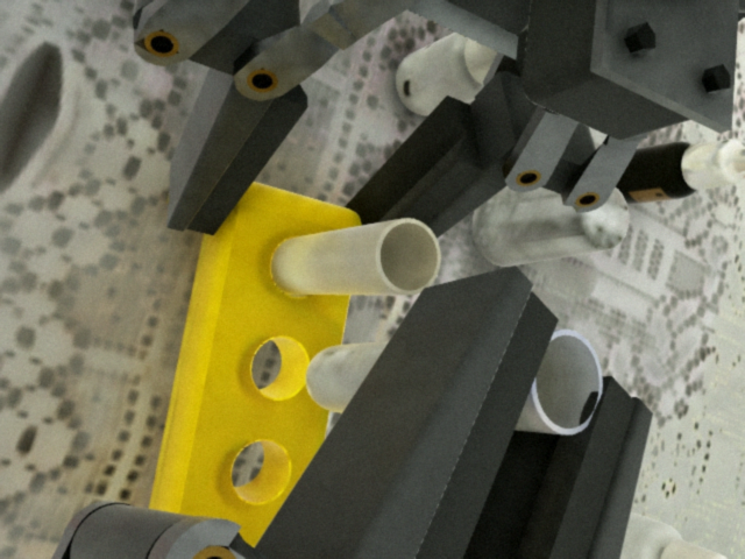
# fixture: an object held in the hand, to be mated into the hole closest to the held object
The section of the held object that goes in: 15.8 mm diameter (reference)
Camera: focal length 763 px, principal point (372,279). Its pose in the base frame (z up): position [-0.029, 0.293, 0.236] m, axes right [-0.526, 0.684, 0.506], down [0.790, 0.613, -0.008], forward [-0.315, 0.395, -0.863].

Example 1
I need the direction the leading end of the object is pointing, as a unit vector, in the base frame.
[0.12, 0.00, -0.99]
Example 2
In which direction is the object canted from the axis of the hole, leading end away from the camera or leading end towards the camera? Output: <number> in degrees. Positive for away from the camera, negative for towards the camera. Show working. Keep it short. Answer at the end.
If it were straight, the object would be seen about 28° from end-on
It's seen about 31° from end-on
Its tail end leans 31 - 28 = 3° away from the camera, so its leading end points towards the camera
Answer: -3
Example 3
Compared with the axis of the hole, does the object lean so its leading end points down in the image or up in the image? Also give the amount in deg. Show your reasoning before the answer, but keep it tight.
Leading end at (326,378)
50 mm back along its center line: (462,380)
If it were straight, that would be at (448,406)
The difference has a component of 28.7 px up in the image
At about 5.37 px/mm, that's 28.7 / 5.37 = 5.3 mm
Its tail end leans asin(5.3 / 50) = 6° that way, so its leading end points down in the image
Answer: down, 6 deg
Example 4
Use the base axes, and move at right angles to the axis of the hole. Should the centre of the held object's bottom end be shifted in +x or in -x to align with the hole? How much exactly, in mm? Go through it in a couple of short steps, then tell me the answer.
Move down in the image ≈ 0.1 mm, along [0.92, 0.39, 0.00]
Move away from the camera ≈ -3.4 mm, along [-0.39, 0.92, 0.00]
x: 0.1 × 0.92 + -3.4 × -0.39 = 1.4 mm
Answer: +x, 1.4 mm
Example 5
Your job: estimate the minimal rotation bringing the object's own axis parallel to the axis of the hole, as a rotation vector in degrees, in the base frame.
[0, 7, 0]
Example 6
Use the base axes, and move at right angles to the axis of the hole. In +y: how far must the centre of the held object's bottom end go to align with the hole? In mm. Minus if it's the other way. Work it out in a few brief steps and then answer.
Move down in the image ≈ 0.1 mm, along [0.92, 0.39, 0.00]
Move away from the camera ≈ -3.4 mm, along [-0.39, 0.92, 0.00]
y: 0.1 × 0.39 + -3.4 × 0.92 = -3.1 mm
Answer: -3.1
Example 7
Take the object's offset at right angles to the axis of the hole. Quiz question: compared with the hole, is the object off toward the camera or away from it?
Away from it
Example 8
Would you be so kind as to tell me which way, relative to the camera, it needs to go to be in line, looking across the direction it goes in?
Toward the camera
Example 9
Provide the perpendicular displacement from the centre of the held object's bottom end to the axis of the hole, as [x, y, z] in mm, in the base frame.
[1.3, -3.1, 0.0]
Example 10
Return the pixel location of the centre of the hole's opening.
(280,368)
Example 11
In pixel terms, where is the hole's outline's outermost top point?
(287,338)
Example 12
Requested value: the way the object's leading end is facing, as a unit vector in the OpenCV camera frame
[-0.56, 0.10, 0.82]
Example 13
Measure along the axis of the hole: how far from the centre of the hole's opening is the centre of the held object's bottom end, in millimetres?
20.2 mm
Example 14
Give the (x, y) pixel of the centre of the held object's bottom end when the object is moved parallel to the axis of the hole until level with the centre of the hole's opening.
(292,370)
